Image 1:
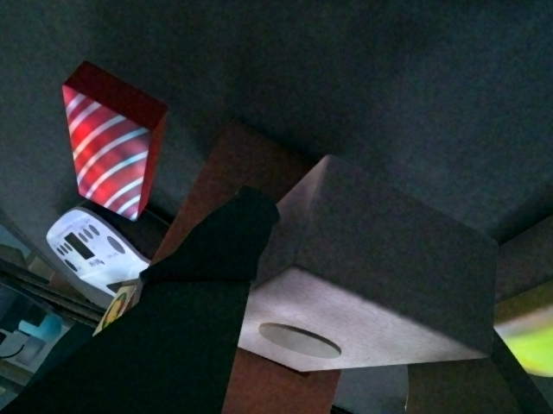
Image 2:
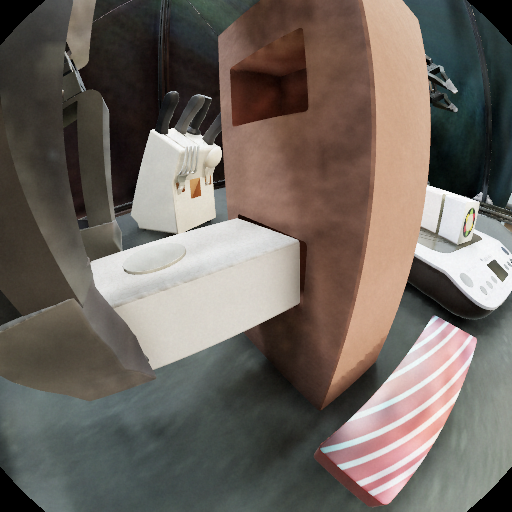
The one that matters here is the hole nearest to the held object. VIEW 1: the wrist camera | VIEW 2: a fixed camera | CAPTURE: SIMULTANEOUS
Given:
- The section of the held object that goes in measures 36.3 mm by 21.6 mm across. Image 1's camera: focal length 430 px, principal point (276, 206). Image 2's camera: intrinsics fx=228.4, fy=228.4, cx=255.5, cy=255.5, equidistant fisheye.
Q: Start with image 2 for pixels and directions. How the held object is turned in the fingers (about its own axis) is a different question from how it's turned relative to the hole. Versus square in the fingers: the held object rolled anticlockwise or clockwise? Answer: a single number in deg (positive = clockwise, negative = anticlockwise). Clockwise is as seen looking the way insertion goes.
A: 0
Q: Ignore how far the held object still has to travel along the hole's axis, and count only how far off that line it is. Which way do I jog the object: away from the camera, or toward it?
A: away
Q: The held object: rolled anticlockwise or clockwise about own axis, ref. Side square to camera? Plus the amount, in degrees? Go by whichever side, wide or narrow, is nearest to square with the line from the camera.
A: clockwise, 28°
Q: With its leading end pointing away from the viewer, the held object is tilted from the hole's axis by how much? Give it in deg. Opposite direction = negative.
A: -1
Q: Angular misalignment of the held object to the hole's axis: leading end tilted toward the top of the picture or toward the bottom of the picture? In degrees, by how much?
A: up, 1°
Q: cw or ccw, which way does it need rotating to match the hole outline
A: cw
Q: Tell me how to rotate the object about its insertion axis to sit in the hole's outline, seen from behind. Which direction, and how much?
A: Clockwise, 3 degrees
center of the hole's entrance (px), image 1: (265, 312)
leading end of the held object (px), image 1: (259, 316)
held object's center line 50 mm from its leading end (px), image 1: (341, 281)
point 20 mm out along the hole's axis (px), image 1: (290, 303)
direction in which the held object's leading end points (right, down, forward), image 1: [-0.37, 0.36, 0.86]
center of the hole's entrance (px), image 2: (266, 258)
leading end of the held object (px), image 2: (266, 255)
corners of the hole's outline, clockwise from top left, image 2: (237, 213), (307, 243), (301, 313), (241, 267)
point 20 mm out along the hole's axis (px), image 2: (216, 275)
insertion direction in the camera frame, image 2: [0.84, -0.27, 0.47]
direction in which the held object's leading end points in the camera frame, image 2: [0.84, -0.29, 0.45]
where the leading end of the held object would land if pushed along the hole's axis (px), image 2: (269, 254)
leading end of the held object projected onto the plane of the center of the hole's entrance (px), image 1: (258, 316)
